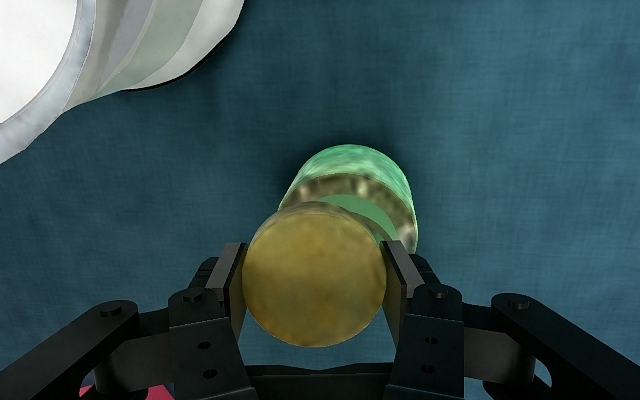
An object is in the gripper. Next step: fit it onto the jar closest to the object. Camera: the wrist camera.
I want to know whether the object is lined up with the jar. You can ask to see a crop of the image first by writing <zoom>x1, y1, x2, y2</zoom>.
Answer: <zoom>160, 100, 420, 360</zoom>
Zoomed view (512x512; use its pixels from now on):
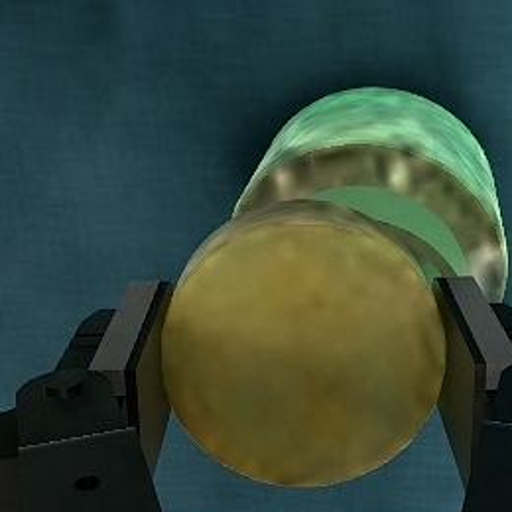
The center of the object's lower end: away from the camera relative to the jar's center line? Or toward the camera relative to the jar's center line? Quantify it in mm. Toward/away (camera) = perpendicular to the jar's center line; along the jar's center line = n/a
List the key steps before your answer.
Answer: Leading end at (302, 326), jar at (355, 316)
Gap along the axis ≈ 9.0 mm
Pushed straight on, it lands at (309, 299)
Its miss has a component of 6.9 px toward the camera
Scale that way ≈ 4.44 px/mm
Offset = 6.9 / 4.44 = 1.6 mm
Final answer: Toward, 1.6 mm
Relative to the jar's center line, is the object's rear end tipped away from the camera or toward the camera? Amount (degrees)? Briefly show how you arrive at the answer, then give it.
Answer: If it were straight, the object would be seen about 36° from end-on
It's seen about 22° from end-on
Its rear end leans 36 - 22 = 14° toward the camera, so its leading end points away from the camera
Final answer: Toward, 14°
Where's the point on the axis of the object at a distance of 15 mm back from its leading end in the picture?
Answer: (303, 361)
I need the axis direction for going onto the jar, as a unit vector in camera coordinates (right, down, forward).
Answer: [0.14, -0.44, 0.89]
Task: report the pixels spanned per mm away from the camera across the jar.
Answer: 4.4
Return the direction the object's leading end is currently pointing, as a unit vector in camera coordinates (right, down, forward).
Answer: [-0.02, -0.24, 0.97]
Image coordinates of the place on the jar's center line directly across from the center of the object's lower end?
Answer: (350, 344)
